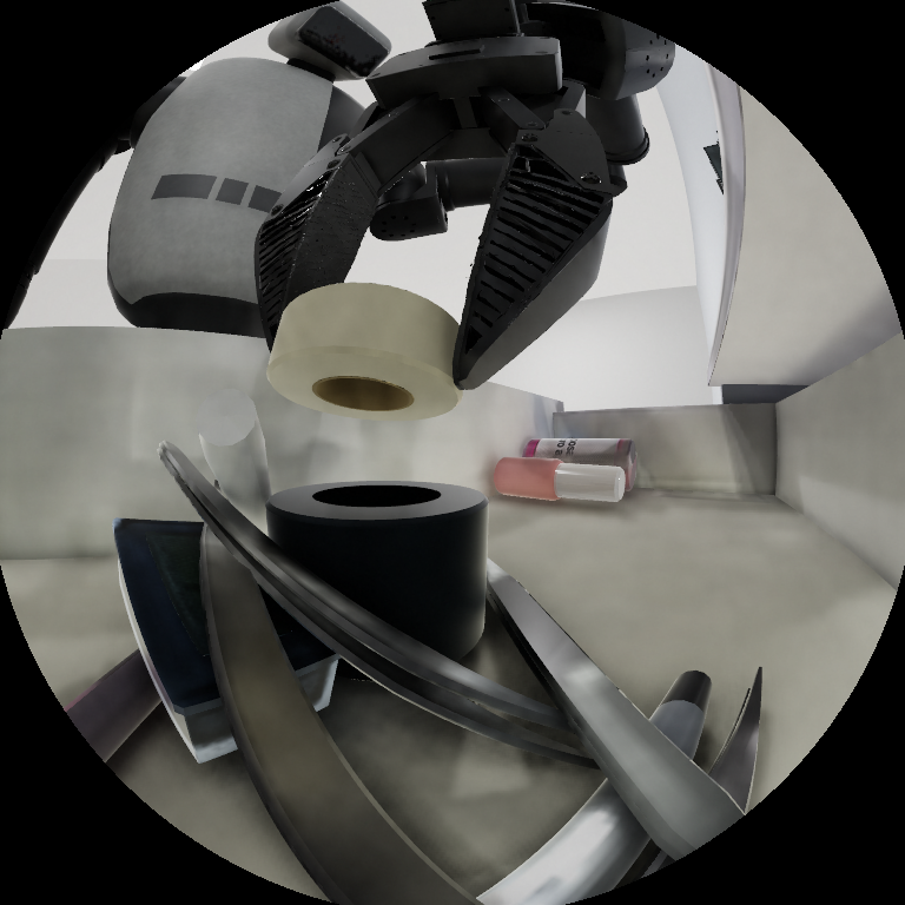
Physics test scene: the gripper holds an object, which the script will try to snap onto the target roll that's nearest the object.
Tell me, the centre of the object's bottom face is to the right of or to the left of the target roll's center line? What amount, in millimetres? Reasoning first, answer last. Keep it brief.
Lower end at [362, 396], target roll at [376, 493]
Gap along the axis ≈ 23.5 mm
Pushed straight on, it lands at [362, 494]
Its miss has a component of 13.6 px to the left
Scale that way ≈ 4.08 px/mm
Offset = 13.6 / 4.08 = 3.3 mm
Answer: Left, 3.3 mm

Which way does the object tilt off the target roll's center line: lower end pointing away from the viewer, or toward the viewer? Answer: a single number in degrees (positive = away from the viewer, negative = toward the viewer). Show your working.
If it were straight, the object would be seen about 98° from end-on
It's seen about 108° from end-on
Its rear end leans 108 - 98 = 10° away from the viewer, so its lower end points toward the viewer
Answer: -10

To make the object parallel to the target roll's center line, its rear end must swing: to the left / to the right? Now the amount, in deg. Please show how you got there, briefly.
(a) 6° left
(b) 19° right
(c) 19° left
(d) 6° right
Lower end at [362, 396]
10 mm back along its center line: [368, 358]
If it were straight, that would be at [364, 356]
The difference has a component of 4.3 px to the right
At about 4.03 px/mm, that's 4.3 / 4.03 = 1.1 mm
Its rear end leans asin(1.1 / 10) = 6° that way, so its lower end points to the left
Answer: a
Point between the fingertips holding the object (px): [355, 383]
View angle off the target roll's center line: 81°
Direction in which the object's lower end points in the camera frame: [-0.06, 0.98, -0.17]
